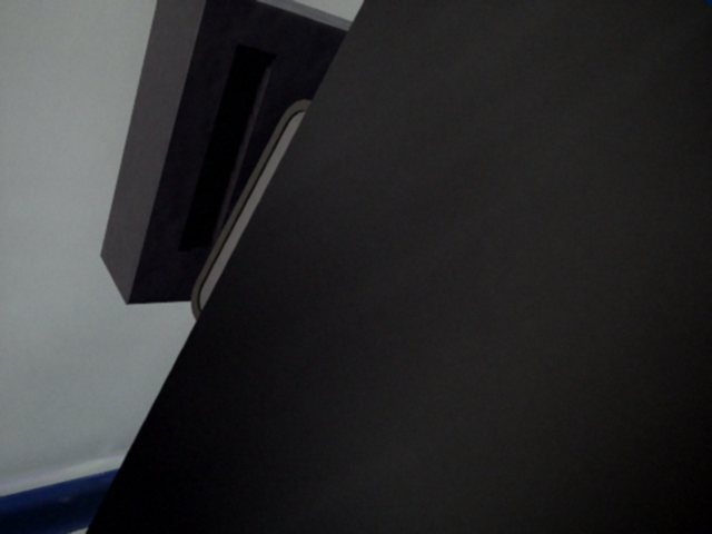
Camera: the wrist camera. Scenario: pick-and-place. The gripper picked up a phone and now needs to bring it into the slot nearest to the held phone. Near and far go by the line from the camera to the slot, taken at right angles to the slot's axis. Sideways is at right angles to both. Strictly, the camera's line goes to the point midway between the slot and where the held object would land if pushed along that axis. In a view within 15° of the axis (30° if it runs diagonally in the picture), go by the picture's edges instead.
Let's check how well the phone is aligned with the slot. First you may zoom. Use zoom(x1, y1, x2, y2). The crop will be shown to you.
zoom(30, 0, 460, 430)
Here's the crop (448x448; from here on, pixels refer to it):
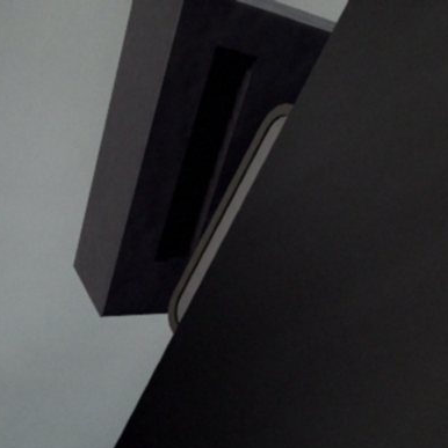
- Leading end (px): (230, 215)
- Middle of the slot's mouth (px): (202, 165)
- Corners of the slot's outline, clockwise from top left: (216, 45), (257, 56), (191, 261), (154, 261)
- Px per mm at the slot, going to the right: 2.9
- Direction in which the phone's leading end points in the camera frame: [-0.60, -0.51, 0.62]
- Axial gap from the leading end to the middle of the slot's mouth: 35 mm
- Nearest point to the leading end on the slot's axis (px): (250, 216)
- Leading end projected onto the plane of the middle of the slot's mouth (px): (184, 163)

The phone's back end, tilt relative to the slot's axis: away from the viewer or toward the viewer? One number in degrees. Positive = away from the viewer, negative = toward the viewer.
-1

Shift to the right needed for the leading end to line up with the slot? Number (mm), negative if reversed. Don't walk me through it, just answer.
4

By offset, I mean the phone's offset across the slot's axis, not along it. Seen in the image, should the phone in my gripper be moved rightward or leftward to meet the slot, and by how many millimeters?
Rightward, 4 mm

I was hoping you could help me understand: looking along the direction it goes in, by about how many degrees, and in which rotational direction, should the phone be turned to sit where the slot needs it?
14° counterclockwise

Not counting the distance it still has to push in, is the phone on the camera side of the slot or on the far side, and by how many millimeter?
On the camera side, 5 mm.

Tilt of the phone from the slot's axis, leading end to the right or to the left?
Left

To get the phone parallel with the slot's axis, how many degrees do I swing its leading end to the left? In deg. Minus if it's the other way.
-4
